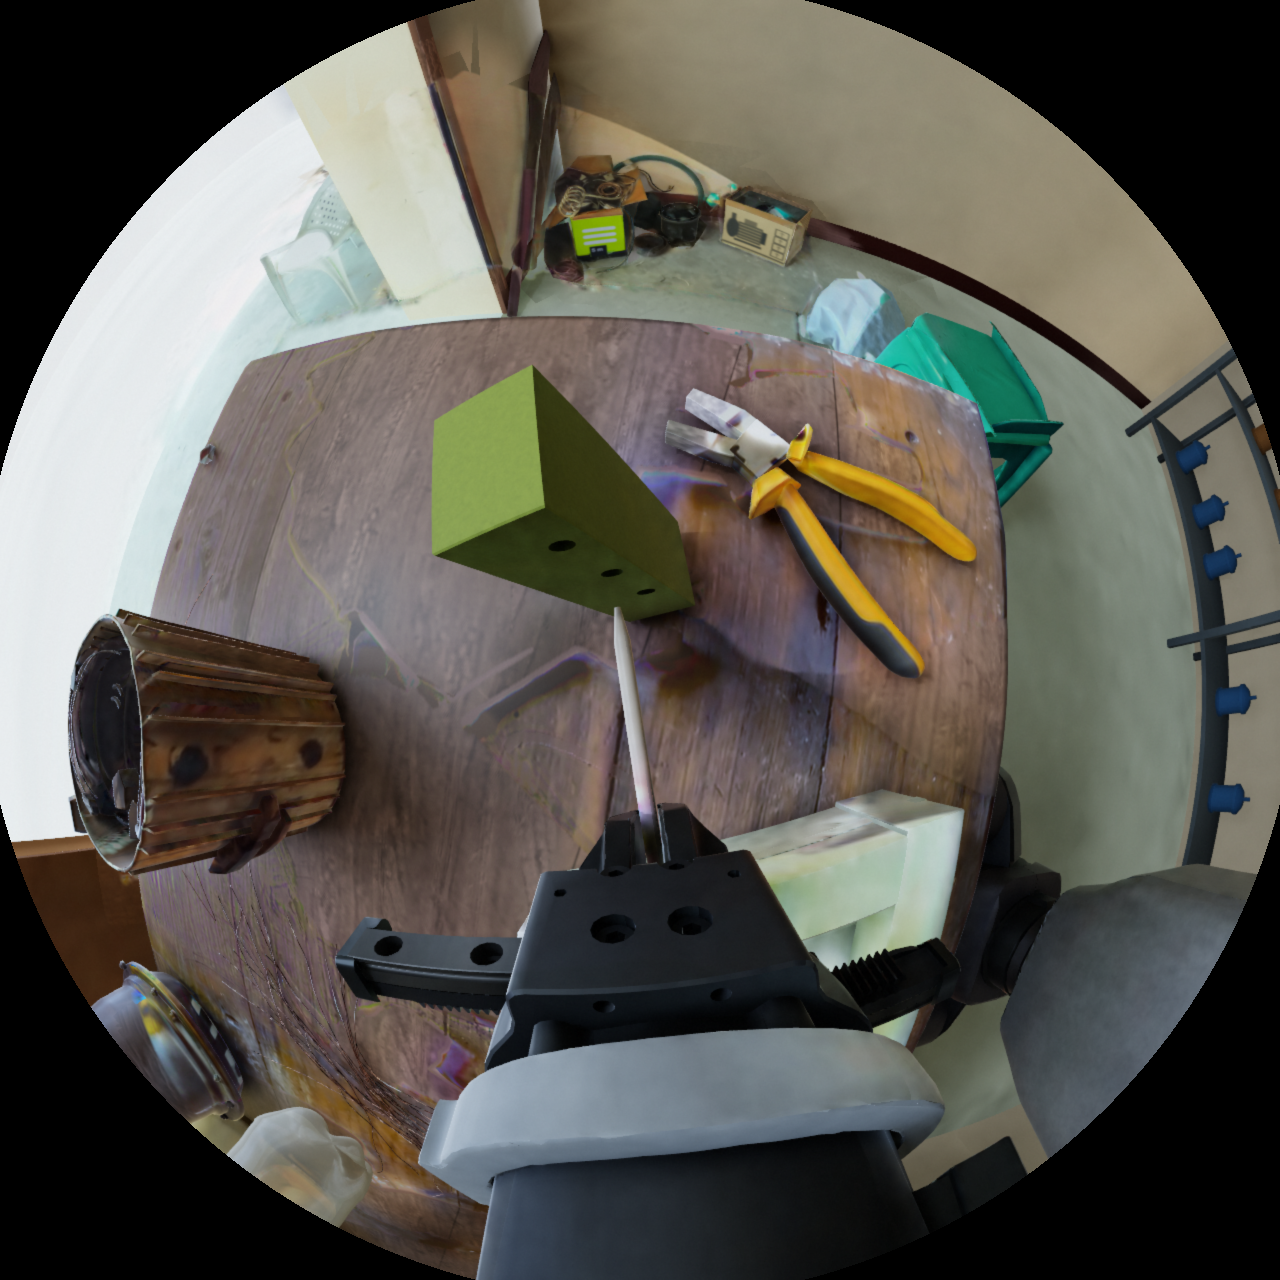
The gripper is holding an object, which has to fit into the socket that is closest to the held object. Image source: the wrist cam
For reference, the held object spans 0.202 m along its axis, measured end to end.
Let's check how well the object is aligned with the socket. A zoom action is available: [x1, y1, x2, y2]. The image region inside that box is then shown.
[550, 520, 700, 670]
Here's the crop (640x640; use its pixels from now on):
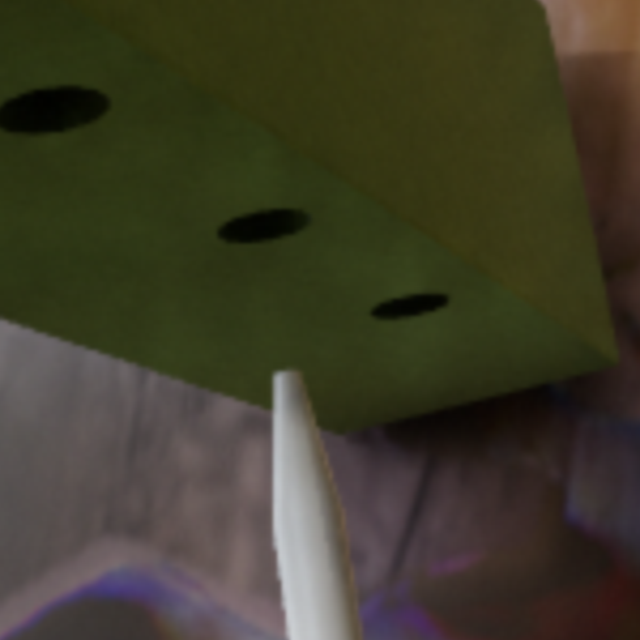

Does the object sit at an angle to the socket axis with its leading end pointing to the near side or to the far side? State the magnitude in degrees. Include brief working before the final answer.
If it were straight, the object would be seen about 76° from end-on
It's seen about 71° from end-on
Its rear end leans 76 - 71 = 5° to the near side, so its leading end points to the far side
=> 5 deg to the far side

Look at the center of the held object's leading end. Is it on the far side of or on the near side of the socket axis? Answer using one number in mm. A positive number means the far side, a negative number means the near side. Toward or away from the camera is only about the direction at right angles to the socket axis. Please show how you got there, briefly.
Leading end at (287, 374), socket at (264, 226)
Gap along the axis ≈ 11.9 mm
Pushed straight in, it lands at (264, 232)
Its miss has a component of 6.1 px to the far side
Scale that way ≈ 3.9 px/mm
Offset = 6.1 / 3.9 = 1.6 mm
=> 1.6
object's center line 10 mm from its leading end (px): (305, 494)
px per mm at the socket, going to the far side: 3.9
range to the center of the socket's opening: 15.6 cm
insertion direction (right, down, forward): [-0.17, -0.97, 0.17]
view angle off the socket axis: 72 deg
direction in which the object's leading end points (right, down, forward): [-0.16, -0.96, 0.24]
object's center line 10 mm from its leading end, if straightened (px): (307, 496)
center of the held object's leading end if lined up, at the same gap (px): (288, 368)
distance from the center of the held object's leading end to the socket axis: 1.6 mm
